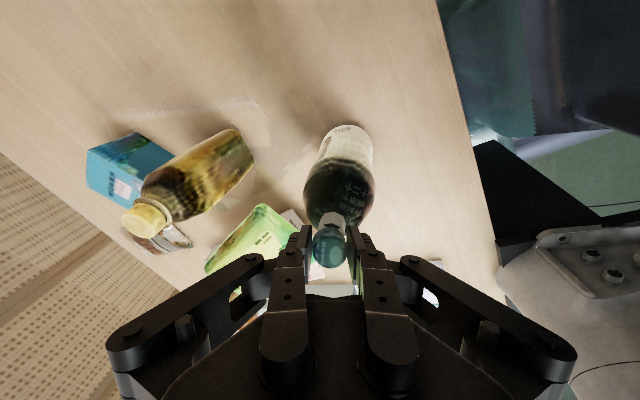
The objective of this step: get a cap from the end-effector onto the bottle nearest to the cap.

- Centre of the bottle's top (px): (331, 231)
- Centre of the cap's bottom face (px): (329, 243)
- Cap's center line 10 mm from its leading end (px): (329, 249)
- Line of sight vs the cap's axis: 24.9°
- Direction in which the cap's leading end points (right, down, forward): [0.00, -0.24, 0.97]
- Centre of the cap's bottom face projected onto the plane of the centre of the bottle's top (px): (330, 233)
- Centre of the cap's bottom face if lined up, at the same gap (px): (329, 241)
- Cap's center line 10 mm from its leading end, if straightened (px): (327, 253)

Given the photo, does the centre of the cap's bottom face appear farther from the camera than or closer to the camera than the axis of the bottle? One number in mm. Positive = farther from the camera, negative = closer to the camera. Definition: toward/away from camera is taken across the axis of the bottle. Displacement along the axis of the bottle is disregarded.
1.7

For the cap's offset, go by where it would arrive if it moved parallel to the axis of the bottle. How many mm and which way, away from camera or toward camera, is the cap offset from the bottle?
1.7 mm away from the camera.

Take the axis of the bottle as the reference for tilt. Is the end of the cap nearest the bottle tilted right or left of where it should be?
left

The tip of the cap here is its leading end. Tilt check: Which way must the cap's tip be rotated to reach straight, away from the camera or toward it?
The tip must be rotated 21.5° toward the camera.

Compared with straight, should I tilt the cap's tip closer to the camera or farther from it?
Closer to the camera.
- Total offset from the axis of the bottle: 1.7 mm
